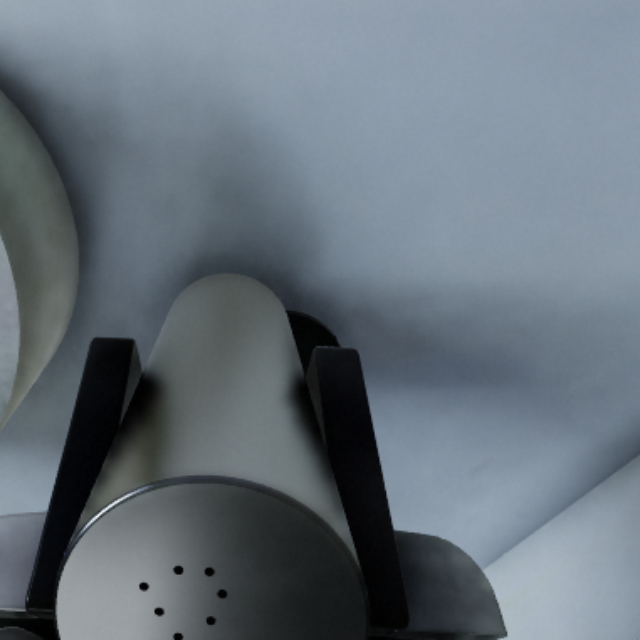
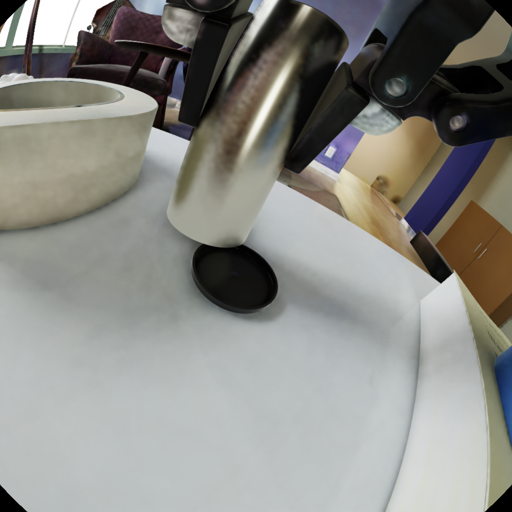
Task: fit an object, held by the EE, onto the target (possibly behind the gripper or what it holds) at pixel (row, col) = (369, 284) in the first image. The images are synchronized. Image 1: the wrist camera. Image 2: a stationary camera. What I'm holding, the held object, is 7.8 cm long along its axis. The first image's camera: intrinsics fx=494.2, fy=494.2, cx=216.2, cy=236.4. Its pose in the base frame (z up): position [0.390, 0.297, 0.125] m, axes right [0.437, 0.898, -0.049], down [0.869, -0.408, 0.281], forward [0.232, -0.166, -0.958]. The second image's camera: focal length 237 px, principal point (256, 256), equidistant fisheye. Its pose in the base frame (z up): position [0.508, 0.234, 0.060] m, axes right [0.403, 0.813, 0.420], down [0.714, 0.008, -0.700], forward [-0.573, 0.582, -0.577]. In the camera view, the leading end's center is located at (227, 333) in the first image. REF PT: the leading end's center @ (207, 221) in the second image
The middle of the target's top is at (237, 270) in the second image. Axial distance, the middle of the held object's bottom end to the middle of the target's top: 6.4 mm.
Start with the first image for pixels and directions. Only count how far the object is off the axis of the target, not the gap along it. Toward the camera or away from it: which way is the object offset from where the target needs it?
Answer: Toward

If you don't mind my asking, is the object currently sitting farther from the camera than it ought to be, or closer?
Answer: closer

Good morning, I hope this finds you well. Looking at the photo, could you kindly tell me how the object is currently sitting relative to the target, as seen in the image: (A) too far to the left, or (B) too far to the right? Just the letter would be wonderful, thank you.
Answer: A

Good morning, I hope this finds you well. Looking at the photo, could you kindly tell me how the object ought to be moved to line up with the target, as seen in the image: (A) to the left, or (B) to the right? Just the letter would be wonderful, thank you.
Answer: B

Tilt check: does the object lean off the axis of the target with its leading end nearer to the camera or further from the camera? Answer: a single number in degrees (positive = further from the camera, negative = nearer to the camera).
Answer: 6

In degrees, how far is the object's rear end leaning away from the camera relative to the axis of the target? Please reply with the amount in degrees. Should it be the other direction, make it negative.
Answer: -6
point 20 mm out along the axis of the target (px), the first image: (291, 415)
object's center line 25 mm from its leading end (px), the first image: (224, 378)
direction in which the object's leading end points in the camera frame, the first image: [0.04, -0.17, 0.98]
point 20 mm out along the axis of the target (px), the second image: (261, 227)
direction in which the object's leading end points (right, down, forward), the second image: [-0.42, 0.76, 0.49]
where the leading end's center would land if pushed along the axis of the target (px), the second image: (202, 234)
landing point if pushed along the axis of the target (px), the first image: (228, 322)
